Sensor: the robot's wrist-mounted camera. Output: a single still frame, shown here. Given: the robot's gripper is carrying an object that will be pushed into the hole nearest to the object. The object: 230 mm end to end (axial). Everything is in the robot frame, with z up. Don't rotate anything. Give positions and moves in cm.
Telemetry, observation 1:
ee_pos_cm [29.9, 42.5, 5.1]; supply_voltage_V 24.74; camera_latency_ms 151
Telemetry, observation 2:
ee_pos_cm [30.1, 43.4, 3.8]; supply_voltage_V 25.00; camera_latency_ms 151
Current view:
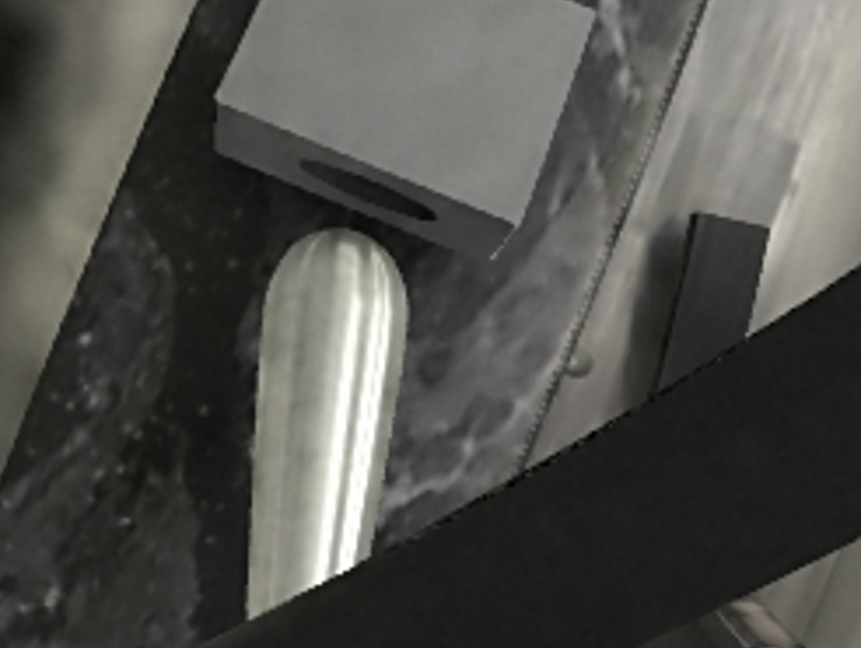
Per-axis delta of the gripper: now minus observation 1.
[0.2, 0.9, -1.3]
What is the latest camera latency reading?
151 ms
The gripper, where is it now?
[30.1, 43.4, 3.8]
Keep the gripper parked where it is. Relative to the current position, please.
[0.0, 0.0, 0.0]
